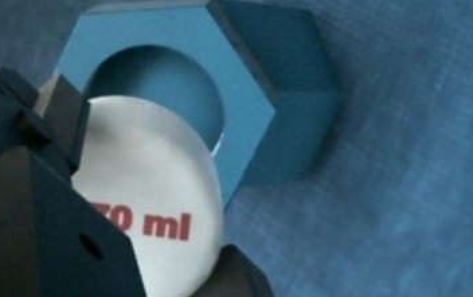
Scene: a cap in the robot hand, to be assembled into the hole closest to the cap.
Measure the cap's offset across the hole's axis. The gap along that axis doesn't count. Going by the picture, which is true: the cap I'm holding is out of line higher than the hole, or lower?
higher
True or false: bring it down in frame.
True
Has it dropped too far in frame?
No
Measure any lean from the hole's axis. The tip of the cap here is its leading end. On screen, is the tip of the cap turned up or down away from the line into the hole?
up
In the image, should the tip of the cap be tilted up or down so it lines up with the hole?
down
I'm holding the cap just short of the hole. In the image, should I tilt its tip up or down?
Down
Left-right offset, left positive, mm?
-2.9 mm
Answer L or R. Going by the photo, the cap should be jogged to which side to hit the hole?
L
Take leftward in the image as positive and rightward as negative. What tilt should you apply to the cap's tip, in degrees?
-5.1°
